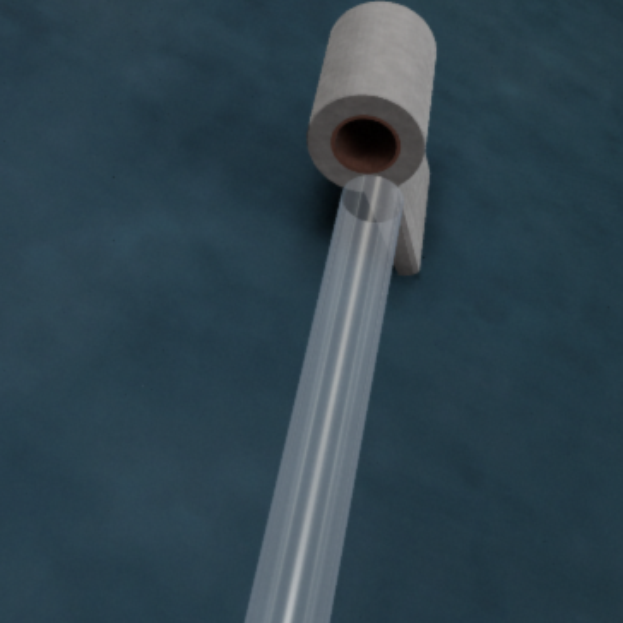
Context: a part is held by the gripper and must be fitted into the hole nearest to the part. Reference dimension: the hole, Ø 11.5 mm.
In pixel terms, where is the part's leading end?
[372, 199]

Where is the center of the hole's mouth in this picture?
[365, 144]

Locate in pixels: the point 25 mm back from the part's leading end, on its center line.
[352, 301]

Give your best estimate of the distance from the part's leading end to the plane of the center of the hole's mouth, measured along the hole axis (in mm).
20

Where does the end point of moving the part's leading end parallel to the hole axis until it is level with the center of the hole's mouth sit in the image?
[382, 135]

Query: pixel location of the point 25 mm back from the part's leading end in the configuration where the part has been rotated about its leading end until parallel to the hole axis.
[357, 291]

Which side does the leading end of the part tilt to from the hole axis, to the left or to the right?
right

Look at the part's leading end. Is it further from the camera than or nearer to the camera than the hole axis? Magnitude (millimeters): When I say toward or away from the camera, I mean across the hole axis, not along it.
3 mm nearer

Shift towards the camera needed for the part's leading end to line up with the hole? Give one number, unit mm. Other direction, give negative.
-3

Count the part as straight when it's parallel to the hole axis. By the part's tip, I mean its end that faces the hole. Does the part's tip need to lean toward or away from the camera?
It needs to lean away from the camera.

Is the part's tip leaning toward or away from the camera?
It's leaning toward the camera.
